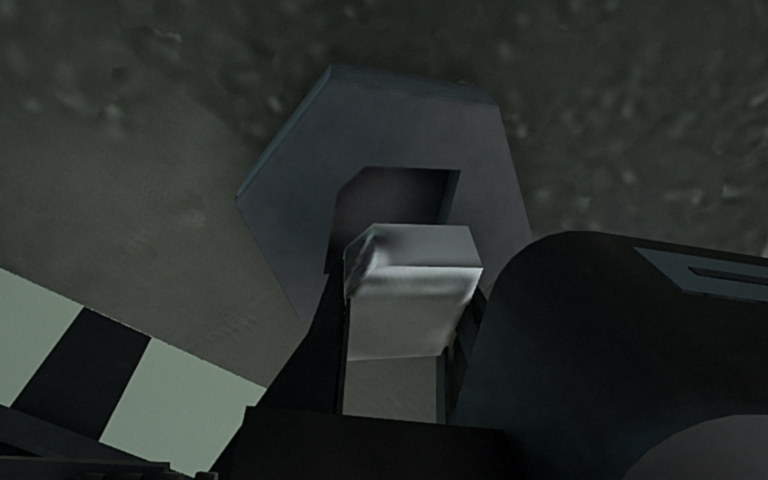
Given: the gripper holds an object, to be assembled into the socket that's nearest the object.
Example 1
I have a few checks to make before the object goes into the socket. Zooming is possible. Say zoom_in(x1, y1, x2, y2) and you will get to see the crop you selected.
zoom_in(270, 130, 550, 410)
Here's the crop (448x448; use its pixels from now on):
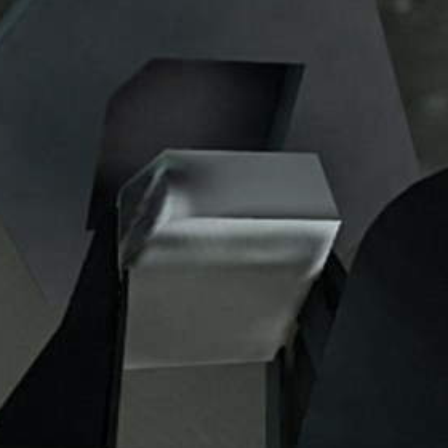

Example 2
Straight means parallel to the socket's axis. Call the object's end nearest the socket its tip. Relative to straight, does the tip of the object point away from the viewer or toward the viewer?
toward

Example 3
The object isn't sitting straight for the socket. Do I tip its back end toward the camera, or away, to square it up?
Toward

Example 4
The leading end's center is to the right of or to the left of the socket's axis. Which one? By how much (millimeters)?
0.4 mm right

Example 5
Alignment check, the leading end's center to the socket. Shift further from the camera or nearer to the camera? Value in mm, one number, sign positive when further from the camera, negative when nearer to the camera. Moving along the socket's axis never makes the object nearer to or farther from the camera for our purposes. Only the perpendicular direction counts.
-7.0

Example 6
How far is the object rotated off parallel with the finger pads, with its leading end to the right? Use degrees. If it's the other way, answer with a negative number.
0

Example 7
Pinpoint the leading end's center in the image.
(201, 235)

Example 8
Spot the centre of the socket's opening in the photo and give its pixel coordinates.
(190, 151)

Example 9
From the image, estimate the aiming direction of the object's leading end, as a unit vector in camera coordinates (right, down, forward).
[-0.06, -0.53, 0.84]

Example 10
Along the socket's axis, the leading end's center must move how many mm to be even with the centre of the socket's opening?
19.5 mm

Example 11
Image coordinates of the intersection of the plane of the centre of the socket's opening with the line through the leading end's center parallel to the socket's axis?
(195, 182)
